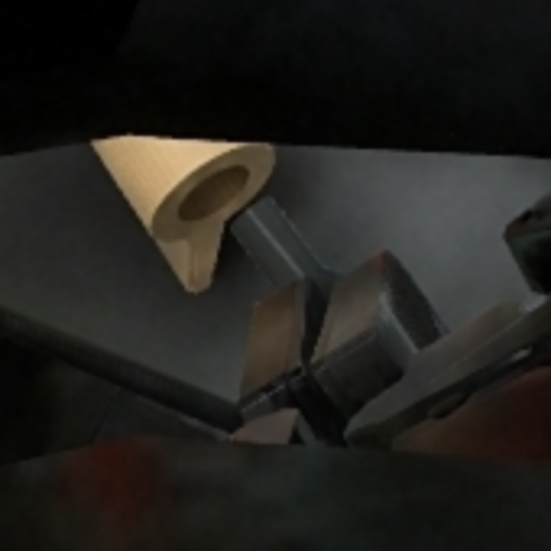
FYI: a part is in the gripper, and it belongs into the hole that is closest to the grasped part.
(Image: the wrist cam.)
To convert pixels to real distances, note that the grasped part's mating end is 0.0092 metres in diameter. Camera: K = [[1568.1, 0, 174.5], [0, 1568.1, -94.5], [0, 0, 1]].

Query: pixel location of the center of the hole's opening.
x=213, y=193
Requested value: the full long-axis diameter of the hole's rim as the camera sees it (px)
85 px
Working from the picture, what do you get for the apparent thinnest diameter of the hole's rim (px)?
34 px
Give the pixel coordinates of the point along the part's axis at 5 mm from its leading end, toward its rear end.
x=276, y=247
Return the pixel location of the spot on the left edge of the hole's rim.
x=178, y=218
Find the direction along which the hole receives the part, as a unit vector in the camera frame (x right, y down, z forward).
[-0.51, -0.67, 0.54]
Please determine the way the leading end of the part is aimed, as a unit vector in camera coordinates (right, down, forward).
[-0.59, -0.74, 0.33]
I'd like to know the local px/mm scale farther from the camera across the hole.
3.4
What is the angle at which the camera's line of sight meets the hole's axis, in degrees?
67 degrees
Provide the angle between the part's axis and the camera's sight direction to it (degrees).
81 degrees
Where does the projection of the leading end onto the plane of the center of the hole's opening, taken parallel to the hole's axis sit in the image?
x=223, y=173
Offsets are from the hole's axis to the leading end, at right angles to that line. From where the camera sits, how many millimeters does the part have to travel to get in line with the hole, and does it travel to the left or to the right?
2.3 mm, to the left
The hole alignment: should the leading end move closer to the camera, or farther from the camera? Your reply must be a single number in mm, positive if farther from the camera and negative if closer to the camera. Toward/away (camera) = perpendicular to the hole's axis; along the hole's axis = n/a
+3.2
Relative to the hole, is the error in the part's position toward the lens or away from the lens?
Toward the lens
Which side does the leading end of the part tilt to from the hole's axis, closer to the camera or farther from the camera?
closer
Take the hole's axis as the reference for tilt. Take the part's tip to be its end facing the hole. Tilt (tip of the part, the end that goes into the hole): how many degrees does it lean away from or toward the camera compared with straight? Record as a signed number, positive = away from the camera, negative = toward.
-13°
